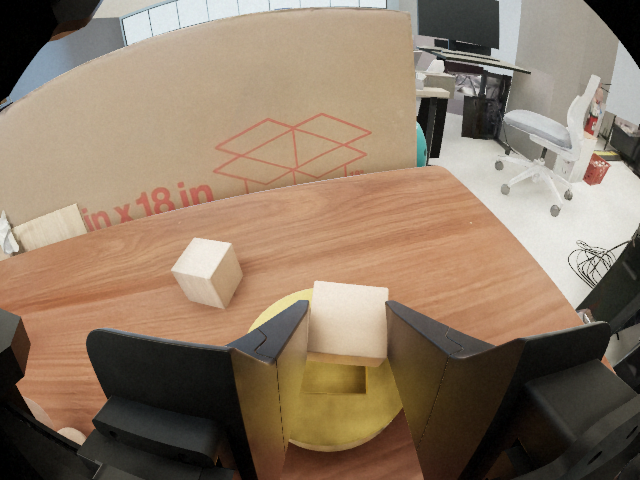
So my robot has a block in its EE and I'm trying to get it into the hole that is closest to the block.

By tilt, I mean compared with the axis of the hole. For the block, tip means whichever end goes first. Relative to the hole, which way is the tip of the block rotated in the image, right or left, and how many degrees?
Left, 3 degrees
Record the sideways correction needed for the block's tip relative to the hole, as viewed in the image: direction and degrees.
Right, 3°
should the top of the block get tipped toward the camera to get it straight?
no
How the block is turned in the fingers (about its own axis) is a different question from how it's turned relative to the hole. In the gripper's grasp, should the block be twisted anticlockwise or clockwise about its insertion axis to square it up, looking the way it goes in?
Anticlockwise
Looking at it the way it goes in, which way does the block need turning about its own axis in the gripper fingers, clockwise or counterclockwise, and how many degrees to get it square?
6° counterclockwise
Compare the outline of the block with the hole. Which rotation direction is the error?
Clockwise
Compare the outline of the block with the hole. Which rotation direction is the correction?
Counterclockwise
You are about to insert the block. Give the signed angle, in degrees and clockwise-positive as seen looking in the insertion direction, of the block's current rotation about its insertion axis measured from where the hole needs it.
+4°
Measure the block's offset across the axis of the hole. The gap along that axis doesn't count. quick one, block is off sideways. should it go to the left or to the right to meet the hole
to the left
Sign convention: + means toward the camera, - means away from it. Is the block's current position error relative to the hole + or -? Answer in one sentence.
The error is -.
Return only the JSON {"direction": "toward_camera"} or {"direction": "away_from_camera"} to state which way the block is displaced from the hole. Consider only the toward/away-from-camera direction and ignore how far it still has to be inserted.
{"direction": "away_from_camera"}
